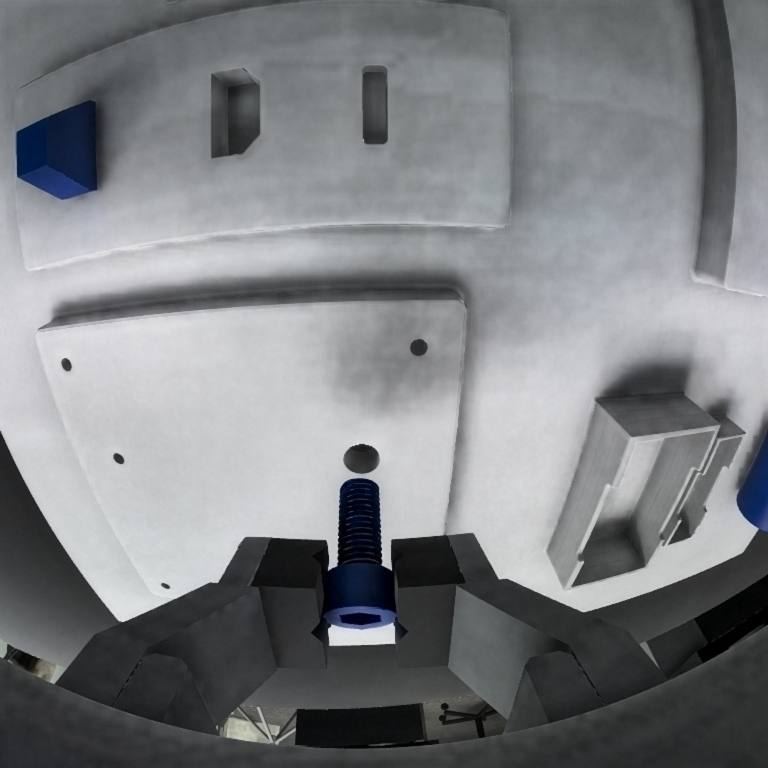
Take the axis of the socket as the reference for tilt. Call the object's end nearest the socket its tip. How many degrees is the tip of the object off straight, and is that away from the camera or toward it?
11°, toward the camera

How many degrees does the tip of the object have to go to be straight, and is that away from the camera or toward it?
11°, away from the camera

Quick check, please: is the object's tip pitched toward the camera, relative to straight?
Yes

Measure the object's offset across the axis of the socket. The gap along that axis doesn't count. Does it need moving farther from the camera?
Yes.

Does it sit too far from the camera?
No.

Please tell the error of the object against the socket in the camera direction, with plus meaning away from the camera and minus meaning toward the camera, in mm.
-4.8 mm

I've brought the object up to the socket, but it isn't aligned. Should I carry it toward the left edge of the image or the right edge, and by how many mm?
The right edge, 0.7 mm

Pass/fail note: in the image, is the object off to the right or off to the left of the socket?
Off to the left
